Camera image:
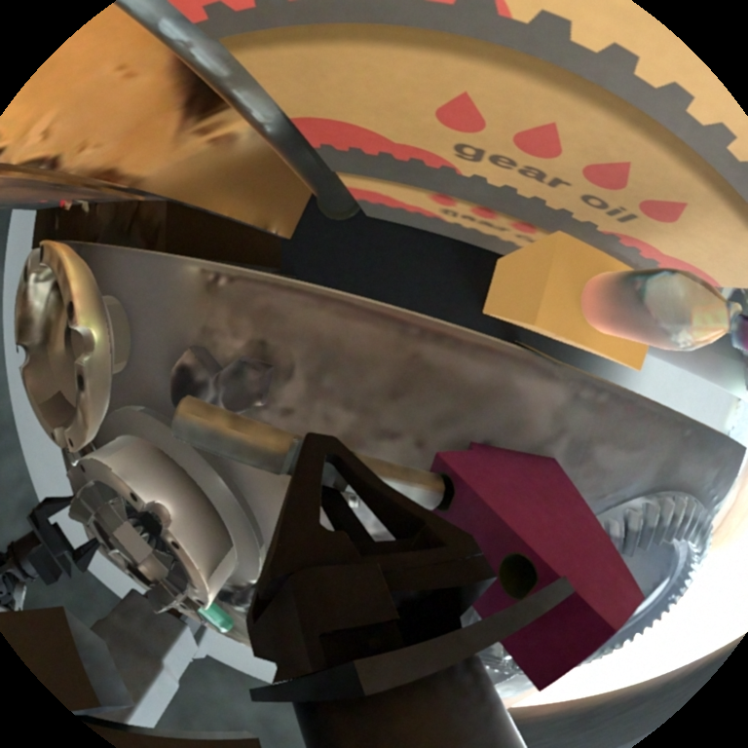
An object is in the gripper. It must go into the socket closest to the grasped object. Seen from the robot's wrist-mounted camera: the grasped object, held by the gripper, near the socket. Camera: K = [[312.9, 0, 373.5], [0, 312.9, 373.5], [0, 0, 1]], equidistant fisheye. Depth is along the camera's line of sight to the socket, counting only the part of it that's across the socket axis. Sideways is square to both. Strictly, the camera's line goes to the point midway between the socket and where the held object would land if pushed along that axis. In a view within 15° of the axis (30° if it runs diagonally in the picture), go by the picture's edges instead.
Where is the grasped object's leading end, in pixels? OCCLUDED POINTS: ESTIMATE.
(434, 492)
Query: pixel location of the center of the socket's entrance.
(442, 492)
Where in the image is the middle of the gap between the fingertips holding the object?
(315, 453)
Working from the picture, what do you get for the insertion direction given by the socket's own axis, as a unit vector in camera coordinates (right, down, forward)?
[0.91, 0.10, 0.40]
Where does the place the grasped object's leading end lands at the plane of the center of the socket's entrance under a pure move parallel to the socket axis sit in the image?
(440, 491)
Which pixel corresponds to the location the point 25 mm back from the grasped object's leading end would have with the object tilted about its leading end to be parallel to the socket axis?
(392, 496)
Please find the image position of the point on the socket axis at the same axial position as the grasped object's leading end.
(436, 493)
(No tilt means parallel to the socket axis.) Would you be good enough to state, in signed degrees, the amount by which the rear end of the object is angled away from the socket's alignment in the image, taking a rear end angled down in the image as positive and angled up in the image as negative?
-15°
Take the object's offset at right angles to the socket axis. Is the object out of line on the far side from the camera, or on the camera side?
On the far side from the camera, 2.0 mm.
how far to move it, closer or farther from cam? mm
closer, 2.0 mm
